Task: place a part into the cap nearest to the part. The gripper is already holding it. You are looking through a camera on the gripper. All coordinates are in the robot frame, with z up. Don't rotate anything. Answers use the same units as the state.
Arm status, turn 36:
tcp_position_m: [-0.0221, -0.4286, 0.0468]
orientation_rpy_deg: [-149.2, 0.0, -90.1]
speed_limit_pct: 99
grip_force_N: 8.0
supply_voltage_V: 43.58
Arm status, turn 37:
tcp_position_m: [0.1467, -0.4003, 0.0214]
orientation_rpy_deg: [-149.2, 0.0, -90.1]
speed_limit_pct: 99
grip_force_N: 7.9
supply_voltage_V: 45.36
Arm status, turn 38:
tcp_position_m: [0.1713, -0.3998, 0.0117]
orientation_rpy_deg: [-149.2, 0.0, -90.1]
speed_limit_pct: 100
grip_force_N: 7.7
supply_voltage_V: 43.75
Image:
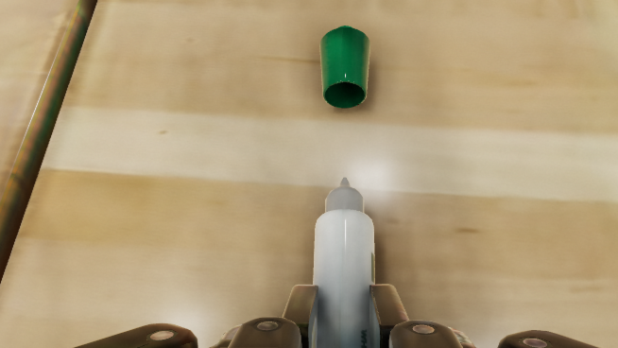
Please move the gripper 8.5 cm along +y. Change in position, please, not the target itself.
[0.0000, 0.0850, 0.0000]
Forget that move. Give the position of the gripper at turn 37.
[0.1467, -0.4003, 0.0214]
